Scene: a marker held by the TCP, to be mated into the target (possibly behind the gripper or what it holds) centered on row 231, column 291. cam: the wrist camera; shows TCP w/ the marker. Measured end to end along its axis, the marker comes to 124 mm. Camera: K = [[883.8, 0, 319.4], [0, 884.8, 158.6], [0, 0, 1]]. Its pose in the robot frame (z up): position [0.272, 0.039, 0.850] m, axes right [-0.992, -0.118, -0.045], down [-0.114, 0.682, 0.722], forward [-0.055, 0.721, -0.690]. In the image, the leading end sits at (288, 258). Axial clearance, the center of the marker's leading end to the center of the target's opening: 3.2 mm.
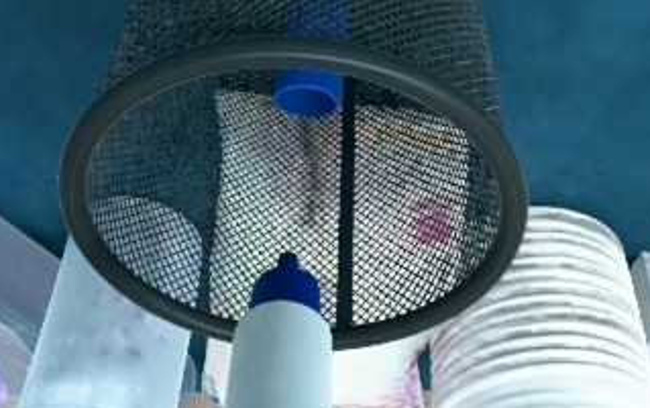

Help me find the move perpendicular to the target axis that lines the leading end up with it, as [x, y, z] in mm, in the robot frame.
[0.0, -4.5, 0.0]
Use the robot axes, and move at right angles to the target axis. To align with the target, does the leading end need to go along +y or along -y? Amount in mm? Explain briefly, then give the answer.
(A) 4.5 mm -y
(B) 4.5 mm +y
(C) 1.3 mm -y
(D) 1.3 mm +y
Move right ≈ 0.1 mm, along [-1.00, -0.04, 0.00]
Move farther from the camera ≈ -4.5 mm, along [-0.04, 1.00, 0.00]
y: 0.1 × -0.04 + -4.5 × 1.0 = -4.5 mm
Answer: A
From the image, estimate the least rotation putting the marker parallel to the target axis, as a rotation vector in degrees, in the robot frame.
[-17, 0, 0]
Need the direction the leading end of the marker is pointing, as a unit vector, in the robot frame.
[0.00, 0.29, -0.96]
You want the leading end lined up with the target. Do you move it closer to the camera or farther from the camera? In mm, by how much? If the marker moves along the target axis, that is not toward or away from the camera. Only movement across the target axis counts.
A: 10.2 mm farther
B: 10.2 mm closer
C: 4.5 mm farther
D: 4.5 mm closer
D
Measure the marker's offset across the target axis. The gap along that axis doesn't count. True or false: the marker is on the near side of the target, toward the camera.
False
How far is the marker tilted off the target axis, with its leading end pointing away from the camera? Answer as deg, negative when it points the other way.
17
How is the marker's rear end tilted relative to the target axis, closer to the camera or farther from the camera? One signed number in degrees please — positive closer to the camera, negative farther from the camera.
17
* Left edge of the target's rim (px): (78, 213)
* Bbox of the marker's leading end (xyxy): [277, 250, 299, 267]
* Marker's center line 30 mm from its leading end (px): (281, 365)
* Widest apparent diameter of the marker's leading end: 21 px
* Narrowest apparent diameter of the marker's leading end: 17 px
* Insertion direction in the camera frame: [0.04, -0.72, 0.69]
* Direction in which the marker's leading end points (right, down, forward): [0.01, -0.49, 0.87]
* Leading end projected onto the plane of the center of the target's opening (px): (289, 245)
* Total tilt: 17 deg
